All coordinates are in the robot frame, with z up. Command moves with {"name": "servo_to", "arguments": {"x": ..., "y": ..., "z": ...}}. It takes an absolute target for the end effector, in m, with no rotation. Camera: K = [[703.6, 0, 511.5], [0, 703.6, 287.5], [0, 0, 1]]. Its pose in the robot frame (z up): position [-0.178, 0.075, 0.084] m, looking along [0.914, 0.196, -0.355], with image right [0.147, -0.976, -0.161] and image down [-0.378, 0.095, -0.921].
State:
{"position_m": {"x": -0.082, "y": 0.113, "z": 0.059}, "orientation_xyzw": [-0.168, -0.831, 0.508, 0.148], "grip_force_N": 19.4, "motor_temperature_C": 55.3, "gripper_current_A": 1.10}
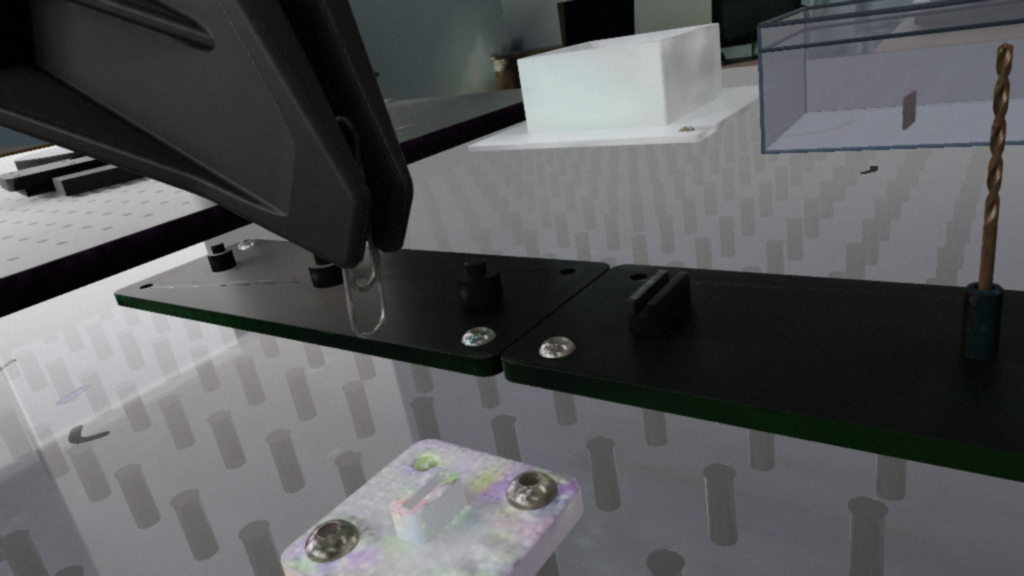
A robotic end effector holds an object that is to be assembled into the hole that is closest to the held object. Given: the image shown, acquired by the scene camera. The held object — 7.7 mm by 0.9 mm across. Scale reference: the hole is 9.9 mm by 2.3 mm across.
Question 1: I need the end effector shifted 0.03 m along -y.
{"name": "servo_to", "arguments": {"x": -0.082, "y": 0.083, "z": 0.059}}
